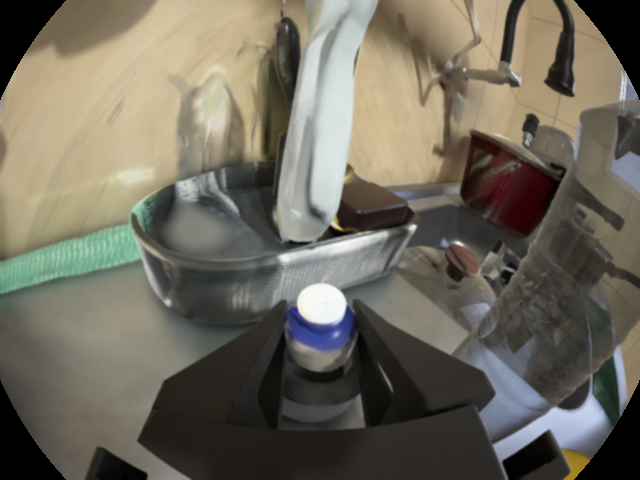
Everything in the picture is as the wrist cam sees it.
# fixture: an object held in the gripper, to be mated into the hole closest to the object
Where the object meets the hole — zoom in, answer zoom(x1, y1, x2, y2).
zoom(200, 270, 380, 450)
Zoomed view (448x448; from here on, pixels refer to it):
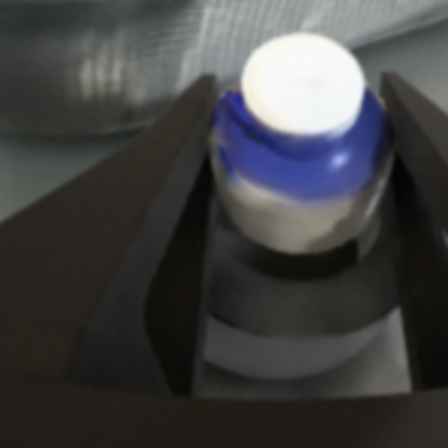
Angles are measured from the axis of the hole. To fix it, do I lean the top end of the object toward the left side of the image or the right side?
Right side
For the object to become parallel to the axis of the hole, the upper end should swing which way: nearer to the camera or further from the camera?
further
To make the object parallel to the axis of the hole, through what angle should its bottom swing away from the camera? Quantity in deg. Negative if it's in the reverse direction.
-9
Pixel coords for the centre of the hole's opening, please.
[293, 199]
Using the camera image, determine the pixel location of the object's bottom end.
[300, 176]
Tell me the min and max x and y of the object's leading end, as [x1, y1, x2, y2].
[217, 107, 383, 253]
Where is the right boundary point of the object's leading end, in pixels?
[382, 195]
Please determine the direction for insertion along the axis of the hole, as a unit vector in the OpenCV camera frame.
[-0.17, 0.83, 0.53]
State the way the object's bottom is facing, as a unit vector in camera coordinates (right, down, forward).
[-0.02, 0.76, 0.65]
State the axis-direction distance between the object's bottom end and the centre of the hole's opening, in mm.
9.4 mm
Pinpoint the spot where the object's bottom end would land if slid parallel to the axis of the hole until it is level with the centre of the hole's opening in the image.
[292, 200]
